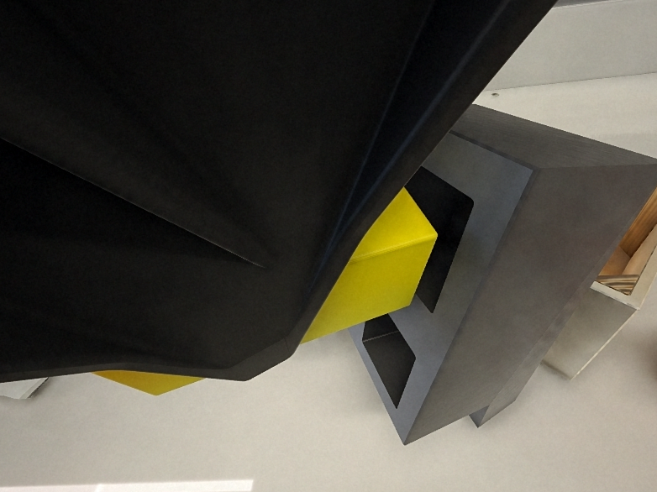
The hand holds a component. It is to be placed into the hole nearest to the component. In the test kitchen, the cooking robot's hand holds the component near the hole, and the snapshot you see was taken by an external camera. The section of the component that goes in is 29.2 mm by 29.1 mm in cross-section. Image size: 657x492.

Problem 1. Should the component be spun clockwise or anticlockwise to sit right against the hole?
anticlockwise

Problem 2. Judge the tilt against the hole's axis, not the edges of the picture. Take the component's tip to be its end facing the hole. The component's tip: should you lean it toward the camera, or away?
away

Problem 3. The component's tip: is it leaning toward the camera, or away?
toward

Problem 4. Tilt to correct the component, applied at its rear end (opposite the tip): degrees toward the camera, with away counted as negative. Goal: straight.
7°

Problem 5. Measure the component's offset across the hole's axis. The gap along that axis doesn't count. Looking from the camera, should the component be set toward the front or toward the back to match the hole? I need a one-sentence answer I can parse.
It should be set toward the front.

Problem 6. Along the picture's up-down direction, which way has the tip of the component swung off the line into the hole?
Upward

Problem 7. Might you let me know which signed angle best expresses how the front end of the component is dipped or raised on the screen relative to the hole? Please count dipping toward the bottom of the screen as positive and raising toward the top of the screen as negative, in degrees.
-8°
